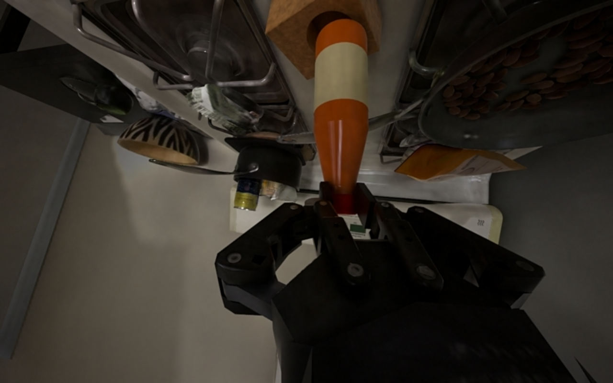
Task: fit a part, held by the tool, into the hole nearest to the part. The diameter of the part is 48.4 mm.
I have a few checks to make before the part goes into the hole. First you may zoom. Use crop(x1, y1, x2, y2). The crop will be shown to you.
crop(190, 0, 470, 280)
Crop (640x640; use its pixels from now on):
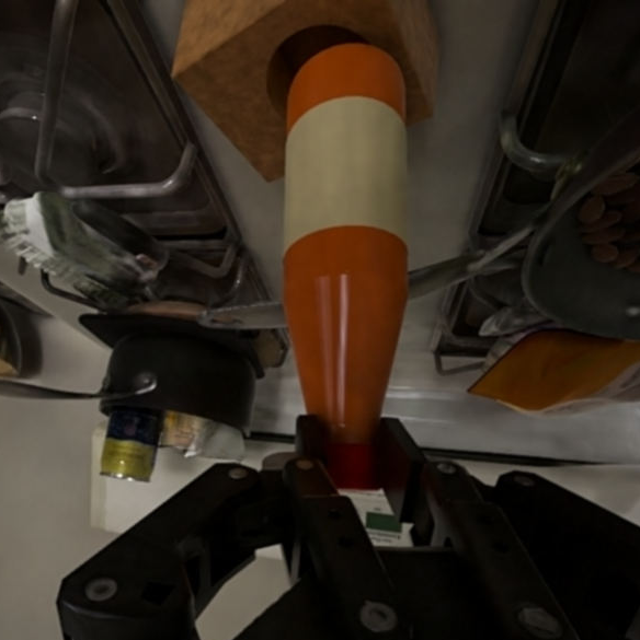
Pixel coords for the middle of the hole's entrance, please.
(324, 87)
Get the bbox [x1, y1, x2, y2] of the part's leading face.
[290, 40, 401, 137]
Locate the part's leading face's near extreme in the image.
(353, 39)
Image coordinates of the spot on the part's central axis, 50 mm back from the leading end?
(344, 204)
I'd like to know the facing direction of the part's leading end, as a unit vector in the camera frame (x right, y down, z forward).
[0.03, -0.99, 0.14]
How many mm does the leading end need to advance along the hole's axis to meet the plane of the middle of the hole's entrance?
4.0 mm
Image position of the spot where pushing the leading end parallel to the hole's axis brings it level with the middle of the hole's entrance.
(345, 86)
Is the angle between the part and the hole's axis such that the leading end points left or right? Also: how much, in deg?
left, 6°
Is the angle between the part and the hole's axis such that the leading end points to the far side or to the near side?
near side
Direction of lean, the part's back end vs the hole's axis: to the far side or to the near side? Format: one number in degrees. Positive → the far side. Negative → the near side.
2
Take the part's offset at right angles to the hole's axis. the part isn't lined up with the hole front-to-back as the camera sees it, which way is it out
forward, toward the camera
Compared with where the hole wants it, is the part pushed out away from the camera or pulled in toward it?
Pulled in
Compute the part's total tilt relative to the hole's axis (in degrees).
6°
